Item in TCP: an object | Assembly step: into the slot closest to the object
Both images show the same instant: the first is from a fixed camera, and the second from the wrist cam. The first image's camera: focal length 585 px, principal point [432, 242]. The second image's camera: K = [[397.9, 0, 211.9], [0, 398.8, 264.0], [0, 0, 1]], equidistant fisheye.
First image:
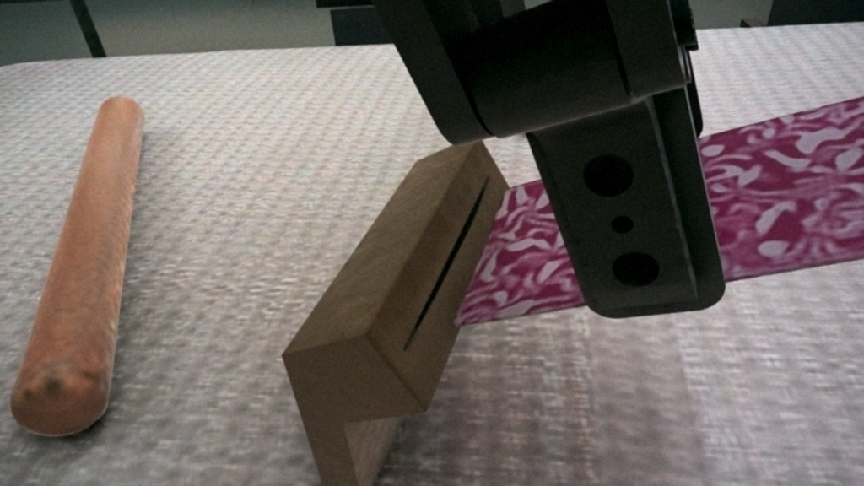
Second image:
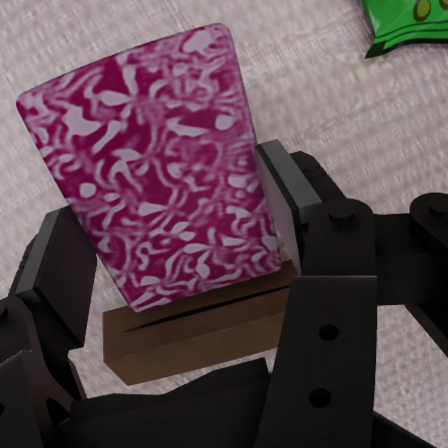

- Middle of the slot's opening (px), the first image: [455, 249]
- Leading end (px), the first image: [482, 249]
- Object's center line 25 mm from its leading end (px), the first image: [581, 227]
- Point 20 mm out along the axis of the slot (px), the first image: [526, 227]
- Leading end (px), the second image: [207, 291]
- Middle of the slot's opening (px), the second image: [213, 306]
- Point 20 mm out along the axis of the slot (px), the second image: [200, 273]
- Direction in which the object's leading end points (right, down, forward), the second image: [0.25, 0.69, 0.68]
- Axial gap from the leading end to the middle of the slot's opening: 6 mm
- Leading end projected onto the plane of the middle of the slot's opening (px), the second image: [211, 301]
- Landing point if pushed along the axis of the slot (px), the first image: [461, 256]

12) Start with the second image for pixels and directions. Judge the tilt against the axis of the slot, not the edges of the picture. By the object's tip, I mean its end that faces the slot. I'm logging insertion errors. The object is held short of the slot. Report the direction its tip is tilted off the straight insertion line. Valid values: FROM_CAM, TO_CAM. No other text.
TO_CAM

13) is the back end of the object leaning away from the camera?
yes

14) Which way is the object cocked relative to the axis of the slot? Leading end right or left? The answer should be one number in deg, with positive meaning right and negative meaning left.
1

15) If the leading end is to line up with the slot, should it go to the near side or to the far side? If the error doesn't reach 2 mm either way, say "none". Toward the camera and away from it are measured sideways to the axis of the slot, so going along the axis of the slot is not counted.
Near side
